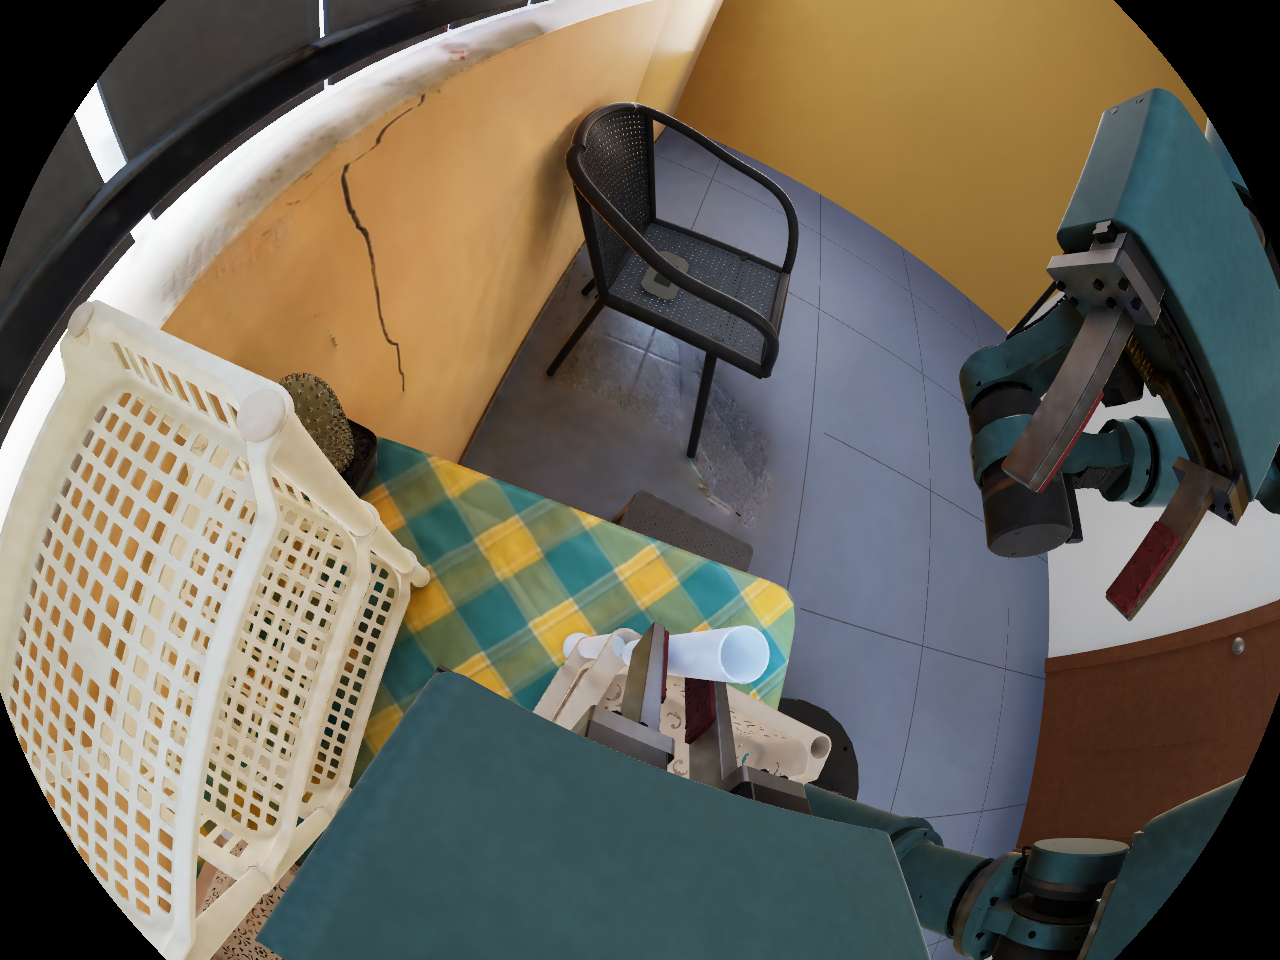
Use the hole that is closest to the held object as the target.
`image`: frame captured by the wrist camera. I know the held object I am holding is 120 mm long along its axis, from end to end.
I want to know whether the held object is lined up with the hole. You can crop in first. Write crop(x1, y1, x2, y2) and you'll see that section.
crop(580, 610, 680, 710)
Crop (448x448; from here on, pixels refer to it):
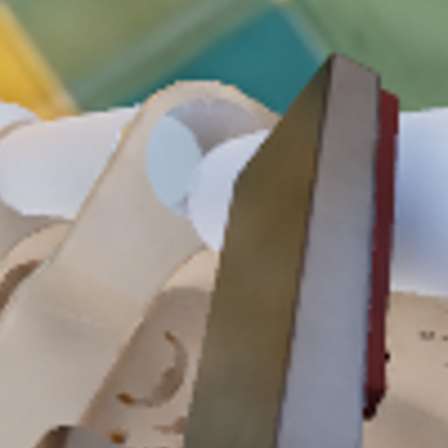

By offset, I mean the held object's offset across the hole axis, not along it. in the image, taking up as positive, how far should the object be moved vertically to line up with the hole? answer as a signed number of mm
+5.0 mm

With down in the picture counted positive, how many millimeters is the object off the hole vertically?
5.0 mm

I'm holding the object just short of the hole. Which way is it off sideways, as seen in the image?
Right.

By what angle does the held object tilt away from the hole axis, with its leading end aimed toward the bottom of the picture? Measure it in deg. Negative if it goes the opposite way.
-0.1

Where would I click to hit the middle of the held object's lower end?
(248, 199)

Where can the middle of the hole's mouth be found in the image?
(208, 159)

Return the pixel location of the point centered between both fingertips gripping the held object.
(435, 195)

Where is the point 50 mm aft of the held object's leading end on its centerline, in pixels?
(388, 202)

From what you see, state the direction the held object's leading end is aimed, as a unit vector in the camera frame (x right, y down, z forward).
[-0.28, 0.34, 0.90]

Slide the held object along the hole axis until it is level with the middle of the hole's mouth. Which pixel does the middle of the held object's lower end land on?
(219, 198)

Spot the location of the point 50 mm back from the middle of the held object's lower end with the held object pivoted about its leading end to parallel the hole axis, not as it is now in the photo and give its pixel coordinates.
(386, 201)
